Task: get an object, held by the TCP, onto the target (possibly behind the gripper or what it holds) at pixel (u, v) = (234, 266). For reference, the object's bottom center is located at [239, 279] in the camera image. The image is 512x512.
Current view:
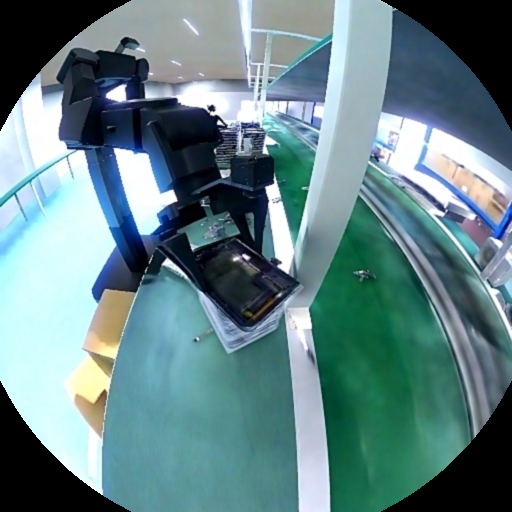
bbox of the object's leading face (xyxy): [177, 237, 304, 342]
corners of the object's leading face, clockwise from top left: [177, 270], [234, 237], [304, 287], [247, 342]
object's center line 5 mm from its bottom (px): [239, 276]
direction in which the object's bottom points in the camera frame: [-0.07, 0.72, 0.69]
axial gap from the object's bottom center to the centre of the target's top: 3.5 mm
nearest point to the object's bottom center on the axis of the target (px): [234, 264]
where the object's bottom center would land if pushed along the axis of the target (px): [239, 281]

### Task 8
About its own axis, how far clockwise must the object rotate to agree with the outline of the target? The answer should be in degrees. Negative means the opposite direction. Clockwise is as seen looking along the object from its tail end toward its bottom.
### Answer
+15

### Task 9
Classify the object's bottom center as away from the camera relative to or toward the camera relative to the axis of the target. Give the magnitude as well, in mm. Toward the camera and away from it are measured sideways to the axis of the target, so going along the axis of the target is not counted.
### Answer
24.7 mm toward
